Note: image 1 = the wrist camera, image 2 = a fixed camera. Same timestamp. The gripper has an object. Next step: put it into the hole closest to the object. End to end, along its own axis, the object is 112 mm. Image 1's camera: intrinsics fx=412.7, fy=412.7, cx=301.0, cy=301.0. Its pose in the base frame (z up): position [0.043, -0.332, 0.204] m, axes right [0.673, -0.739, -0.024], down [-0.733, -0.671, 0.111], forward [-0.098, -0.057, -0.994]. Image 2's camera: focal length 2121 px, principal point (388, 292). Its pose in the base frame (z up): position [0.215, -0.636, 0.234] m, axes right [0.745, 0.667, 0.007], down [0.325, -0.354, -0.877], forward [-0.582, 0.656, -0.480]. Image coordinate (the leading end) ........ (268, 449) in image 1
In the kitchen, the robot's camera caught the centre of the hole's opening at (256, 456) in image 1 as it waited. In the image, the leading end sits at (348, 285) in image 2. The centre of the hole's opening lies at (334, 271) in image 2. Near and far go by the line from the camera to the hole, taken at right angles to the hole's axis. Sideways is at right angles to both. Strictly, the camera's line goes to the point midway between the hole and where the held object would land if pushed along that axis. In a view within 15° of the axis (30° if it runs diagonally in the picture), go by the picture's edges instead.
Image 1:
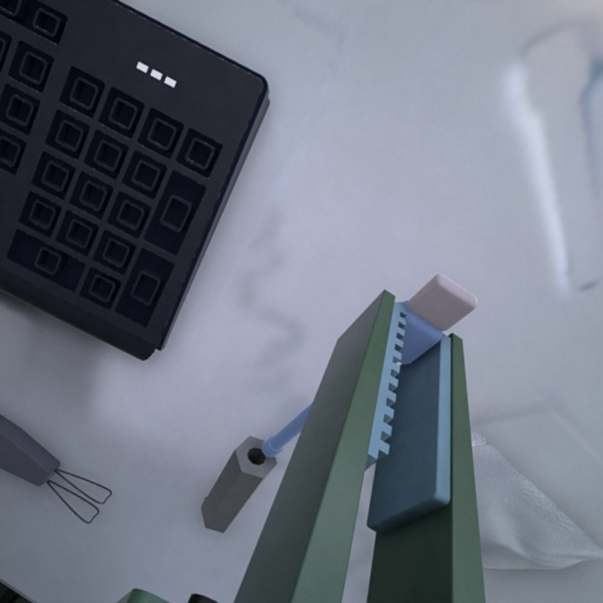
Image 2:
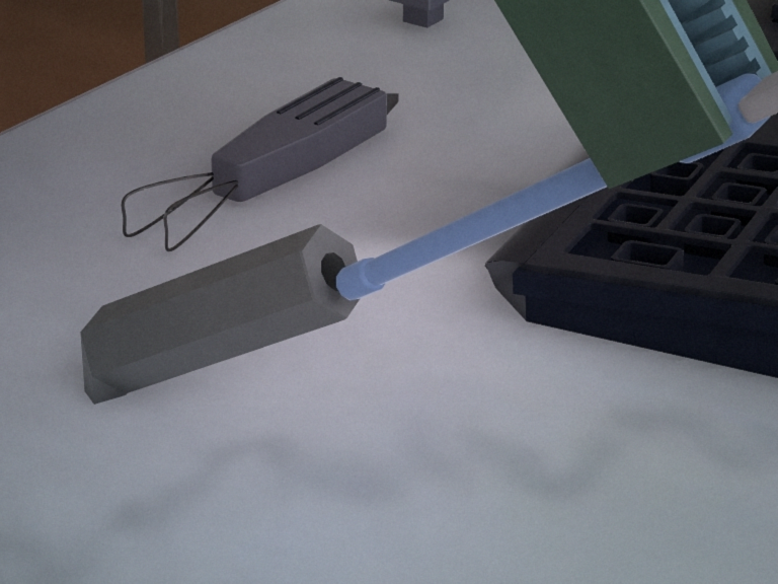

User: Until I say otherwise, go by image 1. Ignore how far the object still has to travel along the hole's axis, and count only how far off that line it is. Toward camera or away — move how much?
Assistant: 3.3 mm toward the camera.

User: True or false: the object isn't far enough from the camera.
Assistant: False

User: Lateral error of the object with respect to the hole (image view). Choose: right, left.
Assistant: Right

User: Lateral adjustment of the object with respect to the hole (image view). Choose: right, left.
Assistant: Left

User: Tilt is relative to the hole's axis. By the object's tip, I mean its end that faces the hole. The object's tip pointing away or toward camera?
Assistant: away

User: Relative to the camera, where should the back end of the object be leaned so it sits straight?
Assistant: Away from the camera

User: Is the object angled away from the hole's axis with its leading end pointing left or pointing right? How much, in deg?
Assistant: left, 7 degrees

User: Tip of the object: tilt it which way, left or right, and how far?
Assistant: 7° to the right
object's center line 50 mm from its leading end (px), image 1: (325, 401)
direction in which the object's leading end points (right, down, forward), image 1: [-0.44, 0.57, 0.69]
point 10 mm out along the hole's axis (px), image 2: (373, 256)
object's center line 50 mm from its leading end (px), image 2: (531, 194)
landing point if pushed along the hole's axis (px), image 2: (332, 290)
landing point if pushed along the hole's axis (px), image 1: (265, 454)

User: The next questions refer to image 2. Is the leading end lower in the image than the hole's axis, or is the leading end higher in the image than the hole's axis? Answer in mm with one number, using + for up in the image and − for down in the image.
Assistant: -3.5

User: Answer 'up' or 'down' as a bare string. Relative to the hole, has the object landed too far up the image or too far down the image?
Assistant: down
